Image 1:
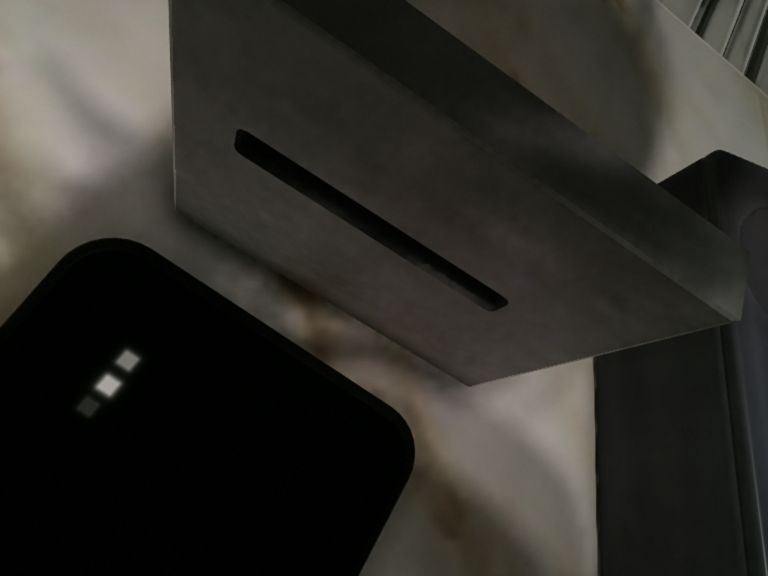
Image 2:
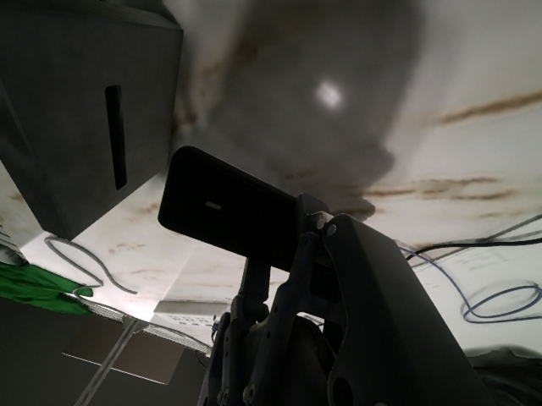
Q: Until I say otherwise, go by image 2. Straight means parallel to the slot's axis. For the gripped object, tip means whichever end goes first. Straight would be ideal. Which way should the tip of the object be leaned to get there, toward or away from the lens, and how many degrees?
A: Away from the lens, 7°
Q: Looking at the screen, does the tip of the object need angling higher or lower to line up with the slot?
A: Higher
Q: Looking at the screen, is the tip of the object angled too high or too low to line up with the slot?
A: Too low
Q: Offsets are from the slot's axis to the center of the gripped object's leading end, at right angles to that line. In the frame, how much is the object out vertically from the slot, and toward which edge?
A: 10 mm, toward the bottom edge
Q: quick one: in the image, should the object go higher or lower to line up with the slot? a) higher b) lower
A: a
